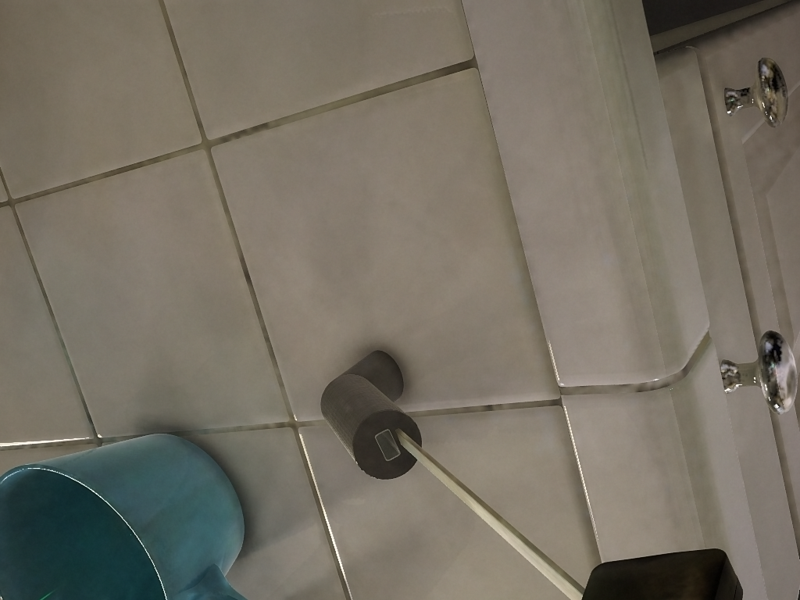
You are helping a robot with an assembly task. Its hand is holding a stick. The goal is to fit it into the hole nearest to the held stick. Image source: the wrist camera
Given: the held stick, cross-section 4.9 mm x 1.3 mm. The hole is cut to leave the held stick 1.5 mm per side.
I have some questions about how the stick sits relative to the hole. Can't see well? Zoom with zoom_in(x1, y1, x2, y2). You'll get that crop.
zoom_in(340, 400, 440, 500)
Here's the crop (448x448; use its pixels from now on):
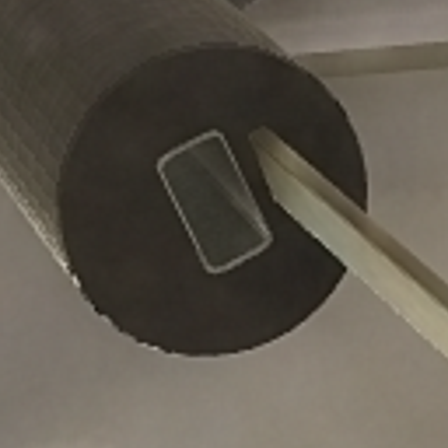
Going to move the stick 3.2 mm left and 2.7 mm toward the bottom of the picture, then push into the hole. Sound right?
Not yet. Swing the stick's tail end 4° left, pivoting on its leading end. Twist it 3° counterclockwise, as seen from its tail end. Then make that move, and push it straight in.
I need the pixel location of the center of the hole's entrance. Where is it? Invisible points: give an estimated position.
(214, 202)
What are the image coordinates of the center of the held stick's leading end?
(270, 163)
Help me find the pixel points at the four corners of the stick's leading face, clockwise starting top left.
(247, 133), (266, 124), (293, 193), (275, 202)
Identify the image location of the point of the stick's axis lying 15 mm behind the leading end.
(343, 228)
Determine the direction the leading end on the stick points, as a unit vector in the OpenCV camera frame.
[-0.29, -0.12, 0.95]
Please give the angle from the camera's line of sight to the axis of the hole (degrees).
18
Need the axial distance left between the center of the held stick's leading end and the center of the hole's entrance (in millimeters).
1.7
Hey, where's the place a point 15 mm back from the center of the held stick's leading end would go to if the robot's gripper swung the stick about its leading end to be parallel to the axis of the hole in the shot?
(328, 221)
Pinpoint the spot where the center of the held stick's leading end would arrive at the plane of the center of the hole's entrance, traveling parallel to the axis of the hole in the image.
(264, 157)
